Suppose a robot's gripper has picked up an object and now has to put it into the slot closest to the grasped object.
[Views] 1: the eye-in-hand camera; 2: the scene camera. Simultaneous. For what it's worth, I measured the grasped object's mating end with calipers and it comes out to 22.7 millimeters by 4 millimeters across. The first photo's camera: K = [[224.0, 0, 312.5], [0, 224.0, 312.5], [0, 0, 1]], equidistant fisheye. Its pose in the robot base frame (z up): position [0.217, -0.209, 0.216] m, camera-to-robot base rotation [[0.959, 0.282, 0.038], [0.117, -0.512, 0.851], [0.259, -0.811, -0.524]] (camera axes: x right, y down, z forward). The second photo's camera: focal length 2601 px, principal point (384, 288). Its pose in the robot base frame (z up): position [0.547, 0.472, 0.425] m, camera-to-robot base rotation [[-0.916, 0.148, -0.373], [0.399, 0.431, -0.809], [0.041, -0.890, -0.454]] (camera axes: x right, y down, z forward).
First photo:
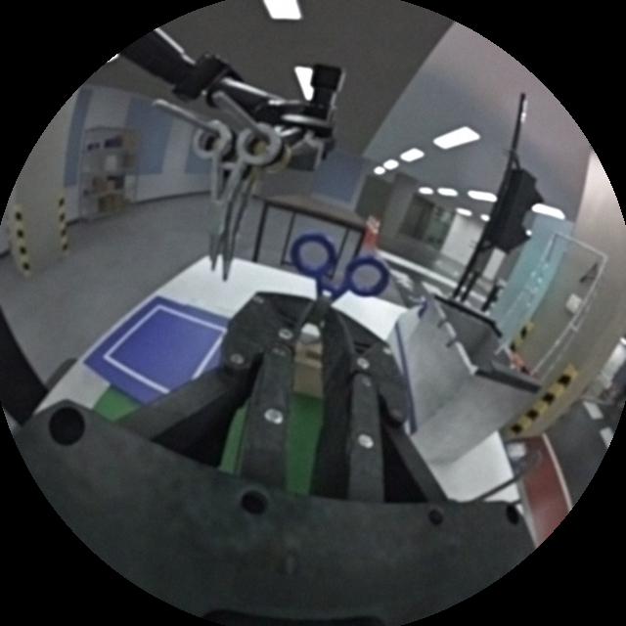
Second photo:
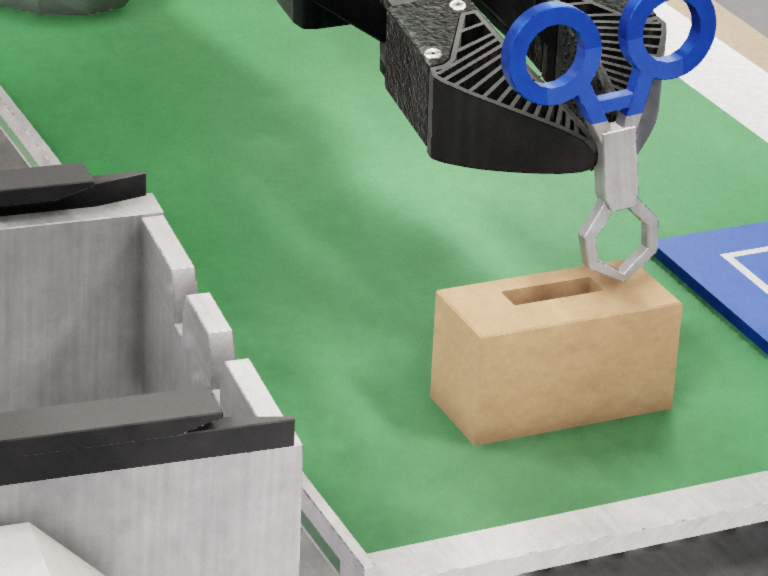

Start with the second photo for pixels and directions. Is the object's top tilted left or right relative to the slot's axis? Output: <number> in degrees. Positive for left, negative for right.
7.1

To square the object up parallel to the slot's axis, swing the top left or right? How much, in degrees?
7.1 degrees right

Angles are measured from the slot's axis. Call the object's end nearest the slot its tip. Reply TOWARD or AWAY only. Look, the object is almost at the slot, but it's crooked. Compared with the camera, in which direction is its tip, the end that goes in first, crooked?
TOWARD

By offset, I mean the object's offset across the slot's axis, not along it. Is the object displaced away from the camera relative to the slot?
Yes
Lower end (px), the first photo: (303, 343)
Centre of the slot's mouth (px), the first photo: (323, 358)
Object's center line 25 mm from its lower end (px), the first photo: (314, 319)
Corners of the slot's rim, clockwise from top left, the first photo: (306, 349), (340, 359), (340, 366), (305, 357)
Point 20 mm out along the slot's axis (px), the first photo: (331, 338)
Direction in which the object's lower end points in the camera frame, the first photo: [-0.34, 0.73, 0.59]
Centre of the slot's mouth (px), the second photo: (552, 290)
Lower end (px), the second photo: (621, 279)
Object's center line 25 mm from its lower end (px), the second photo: (617, 195)
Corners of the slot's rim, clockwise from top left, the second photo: (500, 291), (589, 276), (604, 290), (514, 305)
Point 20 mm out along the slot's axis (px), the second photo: (557, 225)
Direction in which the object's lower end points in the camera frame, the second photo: [0.08, 0.91, 0.41]
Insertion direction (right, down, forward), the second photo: [-0.04, 0.89, 0.45]
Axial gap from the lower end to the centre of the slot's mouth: 4 mm
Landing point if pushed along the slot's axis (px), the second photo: (619, 291)
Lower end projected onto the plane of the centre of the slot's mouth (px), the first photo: (302, 346)
